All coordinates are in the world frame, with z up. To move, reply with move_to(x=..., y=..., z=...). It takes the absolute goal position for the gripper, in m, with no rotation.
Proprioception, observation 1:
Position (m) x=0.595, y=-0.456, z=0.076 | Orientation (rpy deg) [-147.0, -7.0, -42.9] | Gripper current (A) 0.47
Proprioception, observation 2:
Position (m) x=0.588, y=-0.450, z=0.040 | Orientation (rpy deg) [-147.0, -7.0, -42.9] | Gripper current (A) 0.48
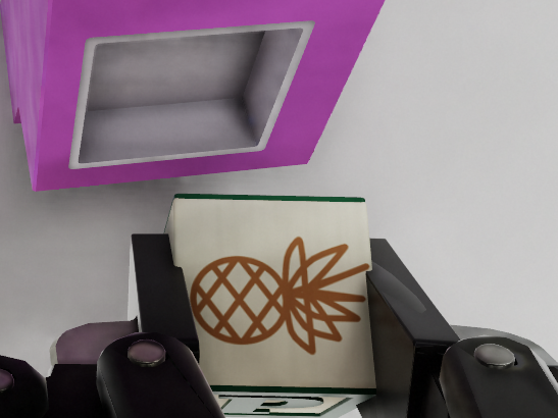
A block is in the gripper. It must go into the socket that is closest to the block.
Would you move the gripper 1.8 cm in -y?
move_to(x=0.588, y=-0.468, z=0.040)
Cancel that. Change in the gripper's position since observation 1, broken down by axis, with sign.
x=-0.007, y=0.006, z=-0.036
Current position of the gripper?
x=0.588, y=-0.450, z=0.040
